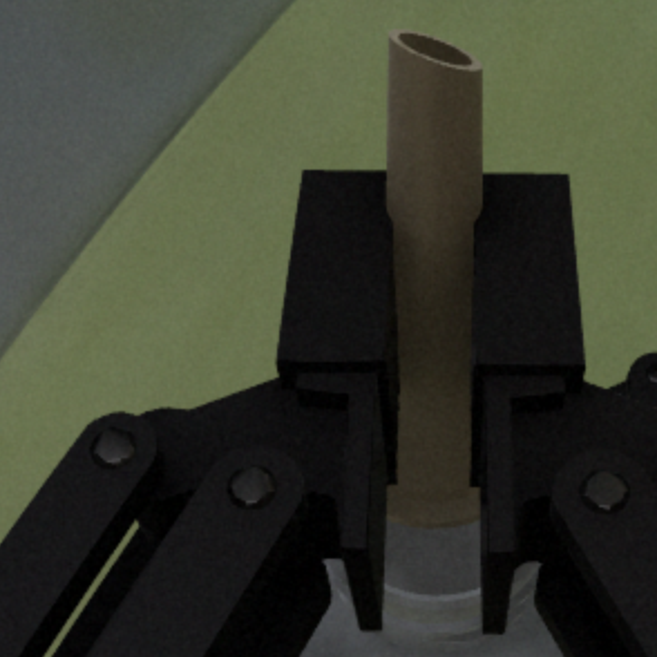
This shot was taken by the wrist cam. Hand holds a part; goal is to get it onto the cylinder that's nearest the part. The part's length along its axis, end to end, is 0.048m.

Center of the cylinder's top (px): [437, 499]
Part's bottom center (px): [434, 438]
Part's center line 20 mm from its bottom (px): [433, 305]
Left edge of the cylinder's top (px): [319, 497]
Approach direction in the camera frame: [-0.06, 0.60, 0.80]
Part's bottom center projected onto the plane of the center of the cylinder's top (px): [434, 444]
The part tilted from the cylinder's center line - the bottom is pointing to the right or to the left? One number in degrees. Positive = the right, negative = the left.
0
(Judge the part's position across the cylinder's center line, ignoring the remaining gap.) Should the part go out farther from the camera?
No
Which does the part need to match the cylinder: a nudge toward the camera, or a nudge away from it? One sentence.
It needs a nudge toward the camera.
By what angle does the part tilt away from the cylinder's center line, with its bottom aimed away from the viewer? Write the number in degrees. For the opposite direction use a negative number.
-2
